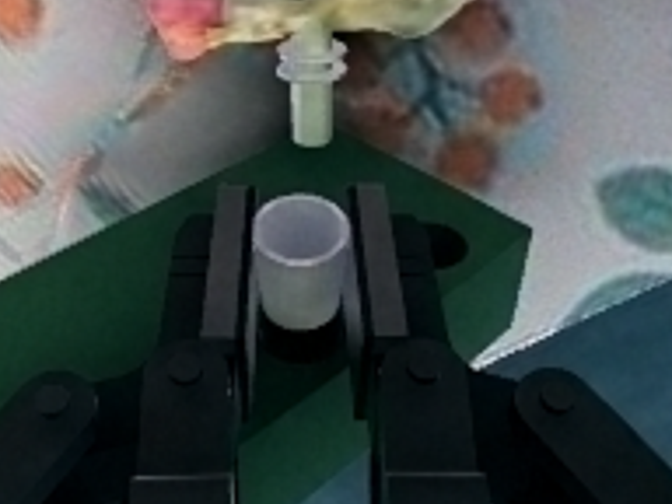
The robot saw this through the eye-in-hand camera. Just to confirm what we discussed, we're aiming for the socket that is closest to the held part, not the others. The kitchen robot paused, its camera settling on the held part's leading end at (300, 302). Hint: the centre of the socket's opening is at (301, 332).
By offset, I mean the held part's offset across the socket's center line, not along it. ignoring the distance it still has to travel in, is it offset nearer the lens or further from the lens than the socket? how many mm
nearer the lens, 2.0 mm
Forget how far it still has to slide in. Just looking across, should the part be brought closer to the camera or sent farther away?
farther away
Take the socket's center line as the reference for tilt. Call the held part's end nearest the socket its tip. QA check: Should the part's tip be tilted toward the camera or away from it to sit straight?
The tip should be tilted 10° toward the camera.
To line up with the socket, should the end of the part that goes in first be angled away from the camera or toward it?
toward
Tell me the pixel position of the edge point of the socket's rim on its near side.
(301, 361)
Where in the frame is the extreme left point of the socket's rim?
(259, 331)
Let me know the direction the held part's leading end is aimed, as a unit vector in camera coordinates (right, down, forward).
[-0.03, 0.71, 0.70]
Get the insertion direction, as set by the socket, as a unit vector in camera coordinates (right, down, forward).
[-0.03, 0.82, 0.57]
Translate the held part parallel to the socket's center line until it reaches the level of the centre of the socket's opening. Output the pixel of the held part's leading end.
(300, 339)
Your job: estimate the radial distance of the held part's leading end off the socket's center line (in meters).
0.0020 m
